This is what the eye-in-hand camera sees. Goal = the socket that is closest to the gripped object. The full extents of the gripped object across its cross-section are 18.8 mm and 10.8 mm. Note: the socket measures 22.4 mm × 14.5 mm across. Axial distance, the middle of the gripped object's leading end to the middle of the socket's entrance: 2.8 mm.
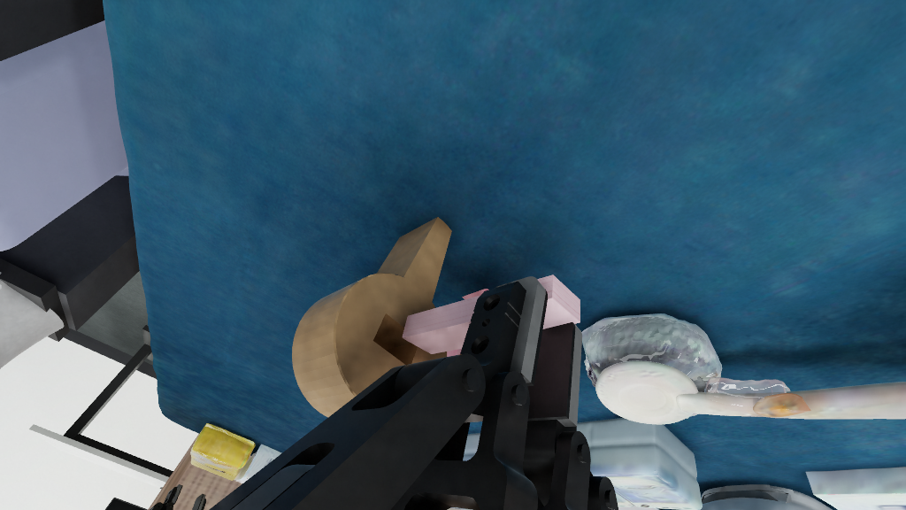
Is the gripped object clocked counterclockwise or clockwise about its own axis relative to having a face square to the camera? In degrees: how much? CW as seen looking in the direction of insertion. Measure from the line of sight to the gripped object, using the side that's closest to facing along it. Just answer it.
Clockwise, 33°
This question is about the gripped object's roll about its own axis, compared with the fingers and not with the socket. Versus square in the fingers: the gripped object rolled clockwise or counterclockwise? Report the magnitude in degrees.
Counterclockwise, 10°
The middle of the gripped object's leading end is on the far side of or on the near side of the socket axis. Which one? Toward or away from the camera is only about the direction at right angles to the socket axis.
Far side
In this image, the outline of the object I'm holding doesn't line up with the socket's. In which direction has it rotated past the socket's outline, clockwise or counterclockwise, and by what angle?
Counterclockwise, 9°.
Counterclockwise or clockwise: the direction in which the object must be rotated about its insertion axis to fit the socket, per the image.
clockwise
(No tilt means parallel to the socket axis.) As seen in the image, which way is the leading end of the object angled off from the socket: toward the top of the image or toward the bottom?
top
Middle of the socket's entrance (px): (397, 340)
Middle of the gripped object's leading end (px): (419, 335)
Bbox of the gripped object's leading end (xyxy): [401, 315, 435, 354]
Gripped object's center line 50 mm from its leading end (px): (507, 314)
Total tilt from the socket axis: 2°
